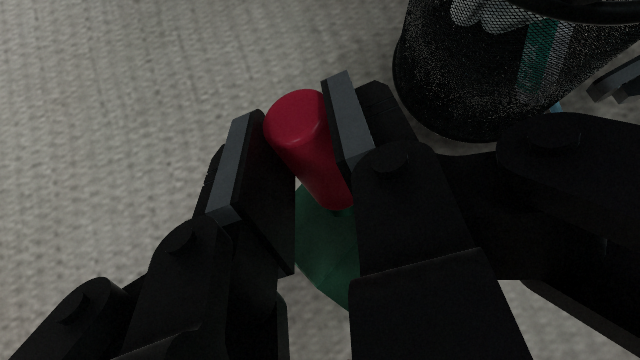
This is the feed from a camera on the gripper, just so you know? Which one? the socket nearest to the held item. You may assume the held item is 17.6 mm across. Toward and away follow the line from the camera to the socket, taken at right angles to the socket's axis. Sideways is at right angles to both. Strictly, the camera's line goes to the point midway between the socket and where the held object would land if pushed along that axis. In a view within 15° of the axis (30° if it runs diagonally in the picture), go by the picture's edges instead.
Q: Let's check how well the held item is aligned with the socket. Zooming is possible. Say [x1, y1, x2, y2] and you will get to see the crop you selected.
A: [200, 60, 390, 250]
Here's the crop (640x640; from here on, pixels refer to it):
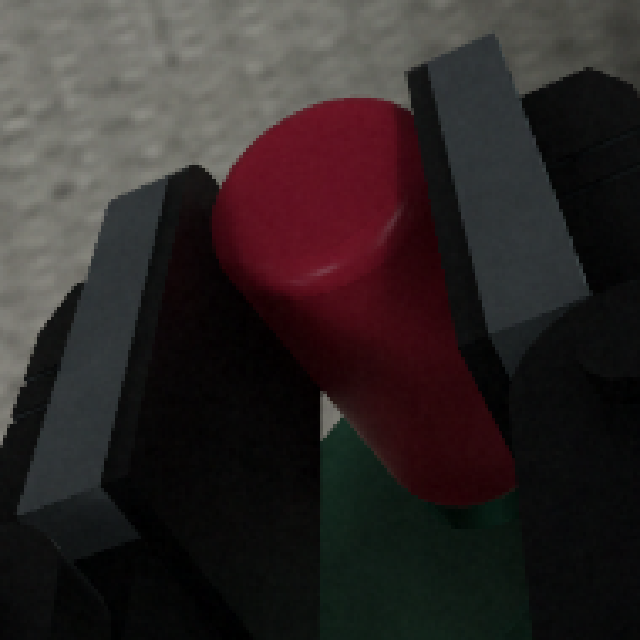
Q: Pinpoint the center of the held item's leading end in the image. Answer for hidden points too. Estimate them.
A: (476, 426)
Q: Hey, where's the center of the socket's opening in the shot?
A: (500, 446)
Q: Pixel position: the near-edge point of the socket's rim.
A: (546, 498)
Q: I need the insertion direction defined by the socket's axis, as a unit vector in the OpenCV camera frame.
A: [0.55, 0.59, 0.60]
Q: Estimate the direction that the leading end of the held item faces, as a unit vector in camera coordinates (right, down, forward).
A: [0.38, 0.51, 0.78]
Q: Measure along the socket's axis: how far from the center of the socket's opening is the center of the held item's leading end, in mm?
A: 5 mm
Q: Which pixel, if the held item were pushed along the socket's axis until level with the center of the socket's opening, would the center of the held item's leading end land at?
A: (504, 458)
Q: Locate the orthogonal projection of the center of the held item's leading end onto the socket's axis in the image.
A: (472, 415)
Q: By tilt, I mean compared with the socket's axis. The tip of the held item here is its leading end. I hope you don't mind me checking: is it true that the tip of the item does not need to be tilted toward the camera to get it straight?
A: No
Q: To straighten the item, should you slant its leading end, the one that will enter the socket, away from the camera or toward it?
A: toward
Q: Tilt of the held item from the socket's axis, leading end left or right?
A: left
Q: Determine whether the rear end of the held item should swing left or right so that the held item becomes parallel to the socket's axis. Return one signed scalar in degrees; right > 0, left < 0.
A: -5
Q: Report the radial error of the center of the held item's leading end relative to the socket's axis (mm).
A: 2
